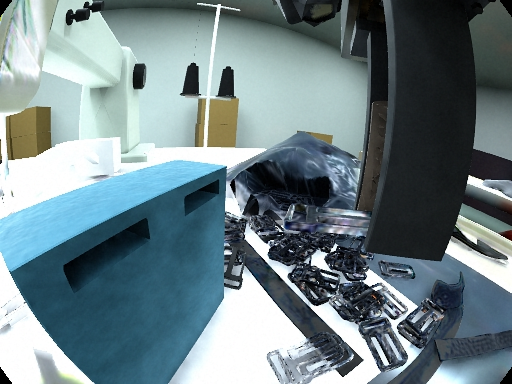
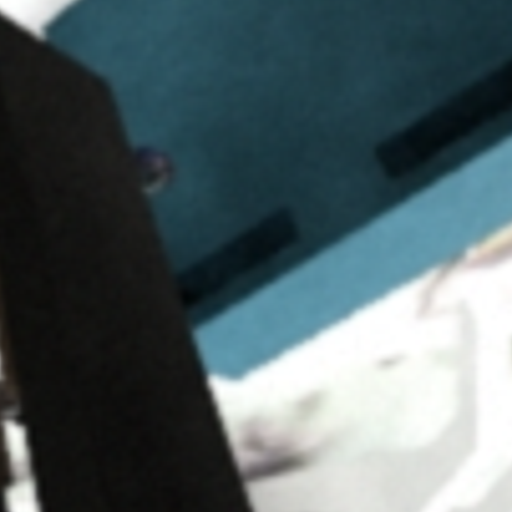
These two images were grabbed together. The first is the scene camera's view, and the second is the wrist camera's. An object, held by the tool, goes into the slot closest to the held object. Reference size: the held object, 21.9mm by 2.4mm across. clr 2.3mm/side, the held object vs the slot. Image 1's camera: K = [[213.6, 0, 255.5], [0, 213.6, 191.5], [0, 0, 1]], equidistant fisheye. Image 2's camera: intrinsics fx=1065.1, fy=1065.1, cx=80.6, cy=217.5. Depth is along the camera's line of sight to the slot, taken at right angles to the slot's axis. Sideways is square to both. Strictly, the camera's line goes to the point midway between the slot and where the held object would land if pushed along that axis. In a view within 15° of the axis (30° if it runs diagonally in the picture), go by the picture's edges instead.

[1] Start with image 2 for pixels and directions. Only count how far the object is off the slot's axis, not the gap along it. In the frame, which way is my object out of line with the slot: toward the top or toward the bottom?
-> top
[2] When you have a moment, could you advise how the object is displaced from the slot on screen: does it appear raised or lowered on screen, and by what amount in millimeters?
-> Raised, 1.2 mm
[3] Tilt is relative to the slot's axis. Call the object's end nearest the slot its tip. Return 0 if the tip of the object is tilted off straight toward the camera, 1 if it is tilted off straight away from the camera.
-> 1
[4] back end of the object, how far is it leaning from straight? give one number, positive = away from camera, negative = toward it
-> -2.4°
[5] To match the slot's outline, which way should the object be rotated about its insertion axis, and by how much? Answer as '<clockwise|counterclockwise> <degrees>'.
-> counterclockwise 4.3
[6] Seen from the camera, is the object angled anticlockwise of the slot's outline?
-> No
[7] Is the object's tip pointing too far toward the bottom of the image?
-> No
